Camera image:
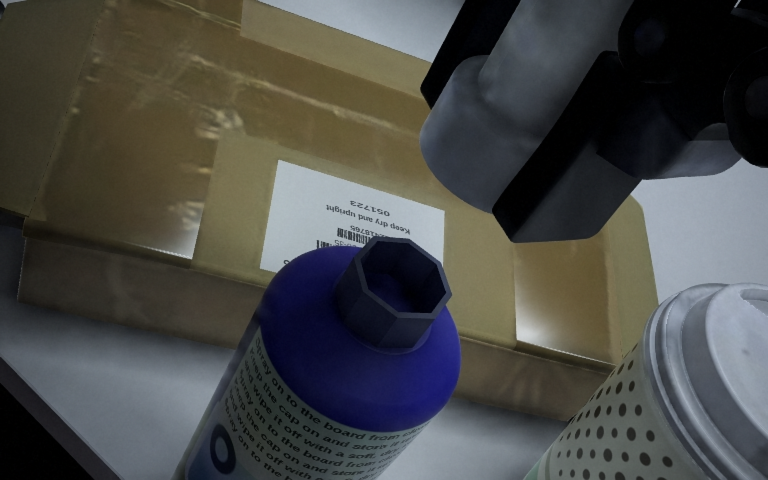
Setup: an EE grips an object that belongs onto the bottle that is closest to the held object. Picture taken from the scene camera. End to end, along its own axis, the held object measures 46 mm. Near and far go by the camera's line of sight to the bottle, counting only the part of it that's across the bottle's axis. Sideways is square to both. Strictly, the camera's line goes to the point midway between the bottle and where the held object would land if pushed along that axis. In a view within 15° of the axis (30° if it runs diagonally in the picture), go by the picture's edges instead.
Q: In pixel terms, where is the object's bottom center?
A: (488, 162)
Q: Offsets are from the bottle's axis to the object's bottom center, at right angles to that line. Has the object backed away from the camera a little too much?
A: Yes
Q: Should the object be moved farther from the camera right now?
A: No
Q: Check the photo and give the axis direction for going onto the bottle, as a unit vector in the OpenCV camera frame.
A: [-0.39, 0.62, 0.68]
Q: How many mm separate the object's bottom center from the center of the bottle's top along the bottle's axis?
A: 35.3 mm
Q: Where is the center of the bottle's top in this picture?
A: (403, 276)
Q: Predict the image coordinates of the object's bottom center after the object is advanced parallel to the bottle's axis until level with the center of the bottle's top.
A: (412, 273)
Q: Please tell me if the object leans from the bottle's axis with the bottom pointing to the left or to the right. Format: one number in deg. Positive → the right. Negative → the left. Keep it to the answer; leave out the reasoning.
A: 2.4
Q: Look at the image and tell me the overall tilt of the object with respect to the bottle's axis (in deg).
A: 2.8°
